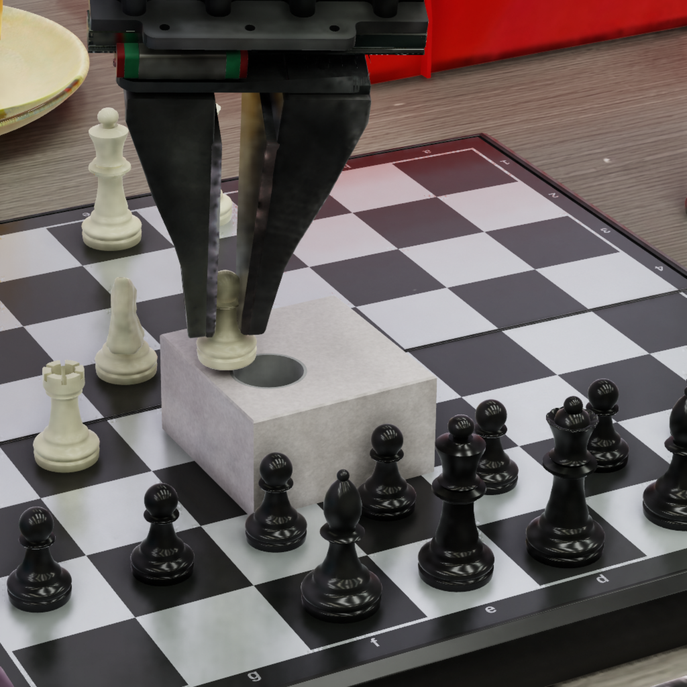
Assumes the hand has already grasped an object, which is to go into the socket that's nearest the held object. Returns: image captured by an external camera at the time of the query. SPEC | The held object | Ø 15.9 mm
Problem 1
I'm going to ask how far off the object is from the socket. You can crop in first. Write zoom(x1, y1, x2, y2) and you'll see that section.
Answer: zoom(120, 250, 350, 480)
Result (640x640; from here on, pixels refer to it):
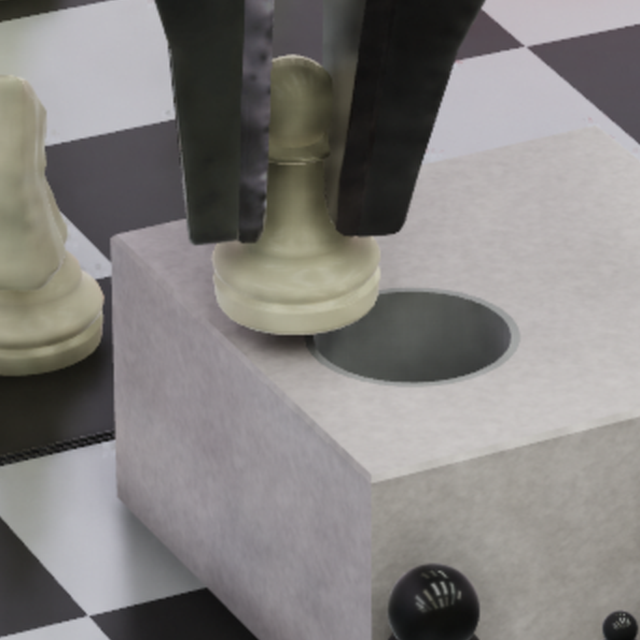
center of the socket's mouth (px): [412, 336]
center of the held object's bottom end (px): [297, 297]
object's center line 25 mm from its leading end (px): [291, 60]
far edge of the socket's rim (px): [411, 291]
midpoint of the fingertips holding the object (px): [284, 142]
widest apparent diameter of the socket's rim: 198 px
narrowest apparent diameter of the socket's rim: 91 px
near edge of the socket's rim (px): [413, 382]
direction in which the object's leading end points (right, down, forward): [0.00, 0.88, 0.47]
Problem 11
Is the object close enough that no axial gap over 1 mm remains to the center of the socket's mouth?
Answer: no
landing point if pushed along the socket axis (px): [297, 325]
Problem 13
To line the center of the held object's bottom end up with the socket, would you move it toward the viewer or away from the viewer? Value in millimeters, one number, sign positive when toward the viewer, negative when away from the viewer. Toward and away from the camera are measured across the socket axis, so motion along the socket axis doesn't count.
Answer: 2.5
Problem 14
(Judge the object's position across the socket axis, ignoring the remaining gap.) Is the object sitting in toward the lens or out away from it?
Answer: out
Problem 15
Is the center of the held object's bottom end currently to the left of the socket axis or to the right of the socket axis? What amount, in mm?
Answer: left, 10.9 mm
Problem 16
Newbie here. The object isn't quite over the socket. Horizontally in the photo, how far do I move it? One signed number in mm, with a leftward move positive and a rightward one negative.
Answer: -10.9 mm
